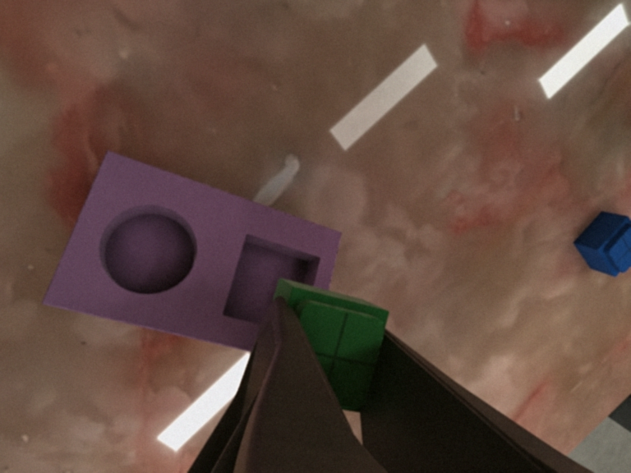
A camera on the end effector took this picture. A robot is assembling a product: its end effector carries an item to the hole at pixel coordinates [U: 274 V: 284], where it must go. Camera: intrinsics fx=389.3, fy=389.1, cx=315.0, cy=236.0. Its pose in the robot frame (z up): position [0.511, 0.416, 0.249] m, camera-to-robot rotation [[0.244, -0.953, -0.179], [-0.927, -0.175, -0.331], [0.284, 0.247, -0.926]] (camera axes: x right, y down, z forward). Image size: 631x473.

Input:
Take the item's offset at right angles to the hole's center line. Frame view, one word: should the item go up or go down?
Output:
up

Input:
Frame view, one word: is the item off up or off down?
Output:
down

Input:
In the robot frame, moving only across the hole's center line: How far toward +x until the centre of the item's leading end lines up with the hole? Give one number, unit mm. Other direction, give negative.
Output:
+15.7

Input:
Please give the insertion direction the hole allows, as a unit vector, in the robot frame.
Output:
[-0.42, 0.00, -0.91]

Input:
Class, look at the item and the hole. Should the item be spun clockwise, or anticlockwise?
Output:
clockwise

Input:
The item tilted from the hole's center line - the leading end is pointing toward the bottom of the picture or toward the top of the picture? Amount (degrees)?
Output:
up, 12°

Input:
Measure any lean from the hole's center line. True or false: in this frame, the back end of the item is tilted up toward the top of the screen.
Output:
False

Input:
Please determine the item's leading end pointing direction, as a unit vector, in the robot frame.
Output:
[-0.21, -0.04, -0.98]

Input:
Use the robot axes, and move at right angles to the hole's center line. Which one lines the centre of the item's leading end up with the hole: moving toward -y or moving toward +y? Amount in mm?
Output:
+y, 8.4 mm

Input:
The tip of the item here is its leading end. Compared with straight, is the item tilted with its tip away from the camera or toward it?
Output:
It's tilted with its tip away from the camera.

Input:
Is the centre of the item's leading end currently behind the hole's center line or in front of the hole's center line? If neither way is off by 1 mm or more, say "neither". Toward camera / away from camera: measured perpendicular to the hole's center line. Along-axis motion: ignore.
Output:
behind

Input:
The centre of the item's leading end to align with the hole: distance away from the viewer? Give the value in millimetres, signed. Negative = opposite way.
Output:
-5.9
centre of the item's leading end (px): (310, 334)
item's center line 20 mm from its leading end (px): (329, 353)
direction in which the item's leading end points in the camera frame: [-0.29, -0.03, 0.96]
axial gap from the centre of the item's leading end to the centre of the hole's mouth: 24.0 mm
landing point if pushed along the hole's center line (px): (289, 331)
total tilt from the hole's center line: 13°
